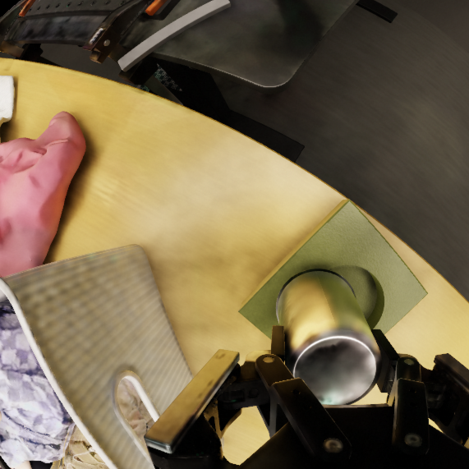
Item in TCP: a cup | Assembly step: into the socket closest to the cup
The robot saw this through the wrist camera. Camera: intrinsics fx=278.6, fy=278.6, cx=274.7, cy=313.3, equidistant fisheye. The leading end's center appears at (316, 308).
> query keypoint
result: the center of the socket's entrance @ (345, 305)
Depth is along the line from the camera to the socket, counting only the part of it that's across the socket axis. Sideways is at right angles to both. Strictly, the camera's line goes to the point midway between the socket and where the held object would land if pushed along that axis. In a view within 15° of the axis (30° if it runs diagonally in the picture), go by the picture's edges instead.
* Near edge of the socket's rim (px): (329, 269)
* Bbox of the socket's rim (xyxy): [305, 265, 384, 342]
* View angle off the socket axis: 23 deg
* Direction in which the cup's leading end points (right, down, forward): [0.03, -0.38, 0.92]
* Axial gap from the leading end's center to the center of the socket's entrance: 12.8 mm
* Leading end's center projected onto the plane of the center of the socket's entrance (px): (315, 302)
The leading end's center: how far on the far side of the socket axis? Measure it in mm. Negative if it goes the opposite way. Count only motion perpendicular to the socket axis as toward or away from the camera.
-14.4
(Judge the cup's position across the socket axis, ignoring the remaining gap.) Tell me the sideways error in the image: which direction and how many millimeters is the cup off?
Left, 22.8 mm
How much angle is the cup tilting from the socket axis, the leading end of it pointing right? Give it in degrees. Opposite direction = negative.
1
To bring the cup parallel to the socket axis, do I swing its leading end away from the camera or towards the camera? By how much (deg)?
Away, 1 deg
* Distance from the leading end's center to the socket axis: 27.0 mm
